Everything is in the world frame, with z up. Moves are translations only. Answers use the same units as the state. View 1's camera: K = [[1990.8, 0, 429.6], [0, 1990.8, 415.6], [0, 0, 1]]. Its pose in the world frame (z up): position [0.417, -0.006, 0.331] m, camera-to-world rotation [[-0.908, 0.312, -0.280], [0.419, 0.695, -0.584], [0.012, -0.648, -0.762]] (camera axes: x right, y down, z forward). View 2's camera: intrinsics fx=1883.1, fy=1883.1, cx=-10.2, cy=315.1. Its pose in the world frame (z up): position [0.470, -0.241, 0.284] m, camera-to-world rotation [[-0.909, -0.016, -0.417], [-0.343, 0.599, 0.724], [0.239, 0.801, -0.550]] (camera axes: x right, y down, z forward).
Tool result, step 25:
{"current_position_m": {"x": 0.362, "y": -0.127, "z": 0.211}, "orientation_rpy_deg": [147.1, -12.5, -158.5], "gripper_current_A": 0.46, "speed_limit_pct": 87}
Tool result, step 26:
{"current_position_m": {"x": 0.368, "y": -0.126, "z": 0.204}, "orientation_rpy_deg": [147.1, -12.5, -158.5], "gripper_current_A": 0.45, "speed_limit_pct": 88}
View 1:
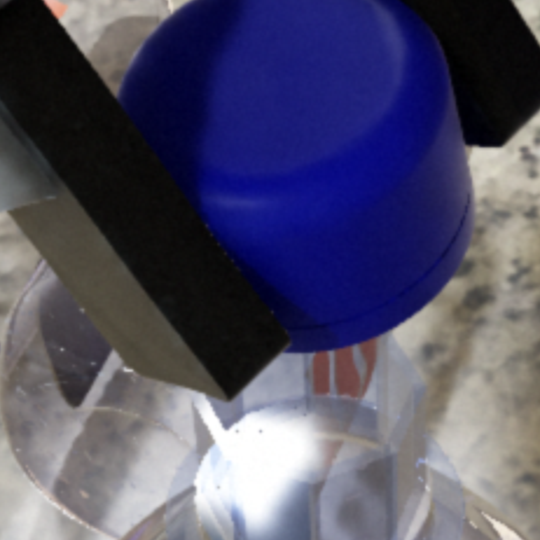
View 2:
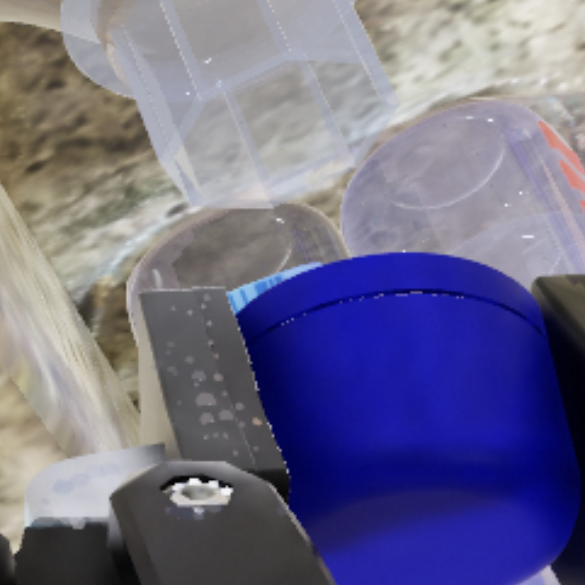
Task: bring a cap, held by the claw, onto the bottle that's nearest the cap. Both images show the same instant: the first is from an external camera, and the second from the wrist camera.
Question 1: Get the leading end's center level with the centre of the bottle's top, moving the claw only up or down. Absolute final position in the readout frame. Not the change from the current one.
{"x": 0.368, "y": -0.126, "z": 0.180}
